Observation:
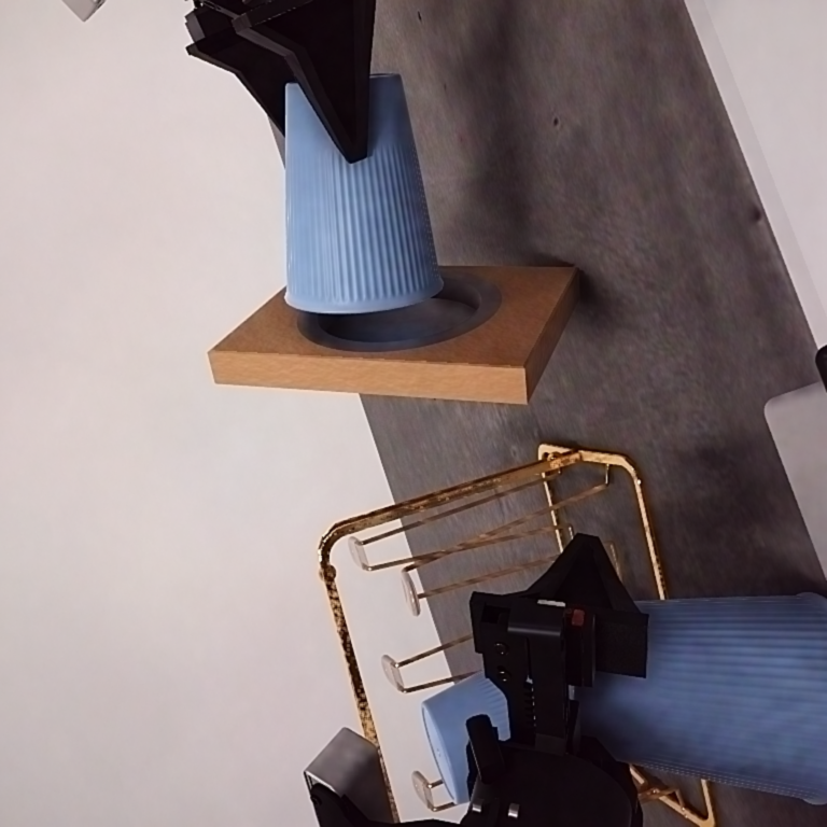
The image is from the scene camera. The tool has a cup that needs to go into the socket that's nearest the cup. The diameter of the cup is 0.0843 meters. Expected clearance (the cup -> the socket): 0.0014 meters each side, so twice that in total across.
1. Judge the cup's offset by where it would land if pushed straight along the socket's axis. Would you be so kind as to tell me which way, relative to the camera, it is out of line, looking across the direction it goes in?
Away from the camera
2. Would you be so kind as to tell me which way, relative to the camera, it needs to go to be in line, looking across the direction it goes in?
Toward the camera
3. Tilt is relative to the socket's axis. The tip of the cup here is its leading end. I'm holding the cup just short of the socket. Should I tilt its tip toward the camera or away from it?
Away from the camera.
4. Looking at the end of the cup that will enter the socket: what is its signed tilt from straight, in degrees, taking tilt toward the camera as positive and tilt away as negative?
6°
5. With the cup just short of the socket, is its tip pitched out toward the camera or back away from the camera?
Out toward the camera
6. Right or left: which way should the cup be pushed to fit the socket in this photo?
It should be pushed to the right.
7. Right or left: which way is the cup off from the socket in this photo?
It's off to the left.
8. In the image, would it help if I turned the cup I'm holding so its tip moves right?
Yes
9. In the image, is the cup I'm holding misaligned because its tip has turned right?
No
